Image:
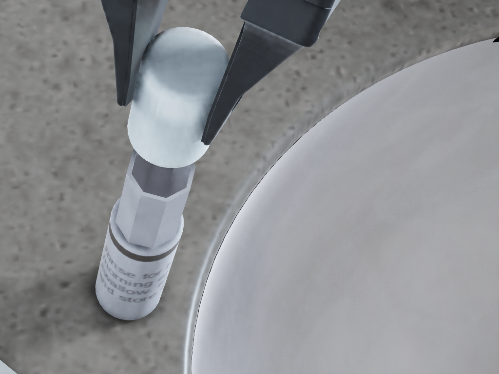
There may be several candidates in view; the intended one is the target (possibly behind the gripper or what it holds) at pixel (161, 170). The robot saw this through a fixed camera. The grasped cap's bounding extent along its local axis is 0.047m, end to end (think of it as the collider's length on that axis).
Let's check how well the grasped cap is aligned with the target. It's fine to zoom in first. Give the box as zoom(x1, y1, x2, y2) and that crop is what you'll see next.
zoom(50, 60, 250, 260)
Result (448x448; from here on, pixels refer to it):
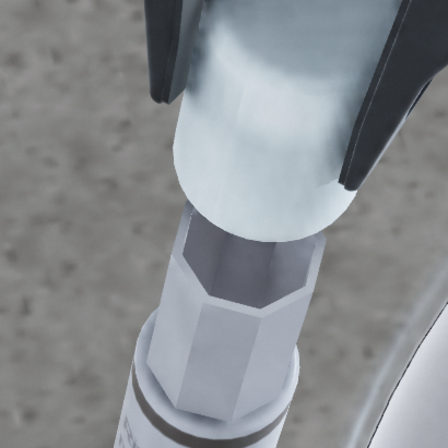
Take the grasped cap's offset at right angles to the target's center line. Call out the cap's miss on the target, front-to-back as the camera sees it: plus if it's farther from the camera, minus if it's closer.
+12.4 mm
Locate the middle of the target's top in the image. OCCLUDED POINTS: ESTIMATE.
(249, 246)
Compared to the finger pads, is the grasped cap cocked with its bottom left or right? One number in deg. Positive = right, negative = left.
0
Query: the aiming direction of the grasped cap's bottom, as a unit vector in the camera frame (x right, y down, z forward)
[-0.18, 0.47, 0.86]
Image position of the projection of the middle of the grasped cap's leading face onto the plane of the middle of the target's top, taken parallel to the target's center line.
(262, 177)
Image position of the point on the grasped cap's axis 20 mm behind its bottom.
(283, 99)
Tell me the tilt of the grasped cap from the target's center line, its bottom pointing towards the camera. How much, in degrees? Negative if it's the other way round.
4
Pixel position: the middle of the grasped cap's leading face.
(265, 165)
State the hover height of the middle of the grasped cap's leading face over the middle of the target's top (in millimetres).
4.4
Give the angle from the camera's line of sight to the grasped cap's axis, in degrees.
31
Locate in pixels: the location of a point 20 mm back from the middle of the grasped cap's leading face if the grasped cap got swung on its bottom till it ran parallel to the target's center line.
(281, 107)
